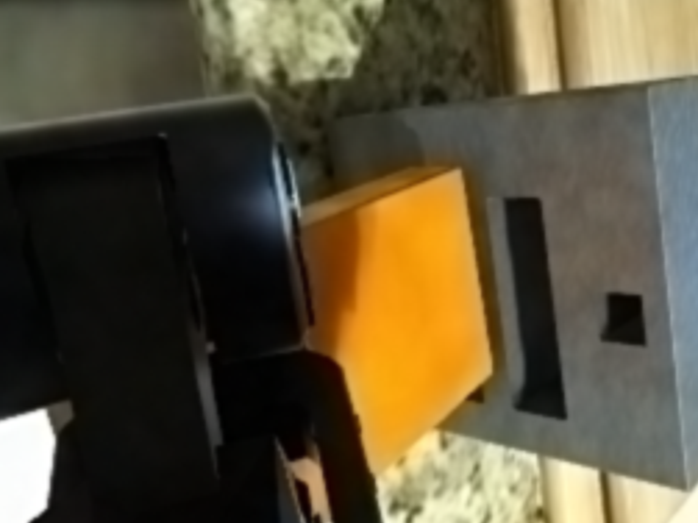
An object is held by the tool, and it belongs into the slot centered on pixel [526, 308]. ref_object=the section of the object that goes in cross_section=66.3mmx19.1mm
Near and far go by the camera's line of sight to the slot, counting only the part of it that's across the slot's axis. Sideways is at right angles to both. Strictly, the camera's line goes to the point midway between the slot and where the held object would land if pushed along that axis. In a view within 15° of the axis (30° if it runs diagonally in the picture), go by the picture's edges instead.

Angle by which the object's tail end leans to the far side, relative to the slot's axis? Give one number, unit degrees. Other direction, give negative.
-5
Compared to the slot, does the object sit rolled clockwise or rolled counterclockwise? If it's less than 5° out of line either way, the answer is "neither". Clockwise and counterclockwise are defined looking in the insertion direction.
neither
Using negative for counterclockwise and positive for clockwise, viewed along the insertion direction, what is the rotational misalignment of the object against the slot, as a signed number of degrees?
+2°
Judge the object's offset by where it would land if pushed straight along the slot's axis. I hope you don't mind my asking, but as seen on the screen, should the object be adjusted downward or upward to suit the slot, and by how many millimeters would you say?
Downward, 19.6 mm
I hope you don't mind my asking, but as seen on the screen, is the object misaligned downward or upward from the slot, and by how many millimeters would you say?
Upward, 19.6 mm
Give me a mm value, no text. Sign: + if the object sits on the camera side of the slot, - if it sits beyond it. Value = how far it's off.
-13.0
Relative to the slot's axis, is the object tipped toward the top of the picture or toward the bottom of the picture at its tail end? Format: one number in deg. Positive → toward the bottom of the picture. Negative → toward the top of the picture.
7
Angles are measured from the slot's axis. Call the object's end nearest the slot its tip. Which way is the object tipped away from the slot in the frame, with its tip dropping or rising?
rising
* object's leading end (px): (452, 270)
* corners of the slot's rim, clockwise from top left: (485, 198), (540, 197), (567, 421), (512, 409)
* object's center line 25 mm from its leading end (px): (404, 301)
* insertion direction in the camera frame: [0.61, -0.18, 0.77]
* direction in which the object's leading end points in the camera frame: [0.49, -0.25, 0.83]
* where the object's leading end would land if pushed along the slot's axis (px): (470, 263)
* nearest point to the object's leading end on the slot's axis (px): (509, 317)
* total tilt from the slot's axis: 9°
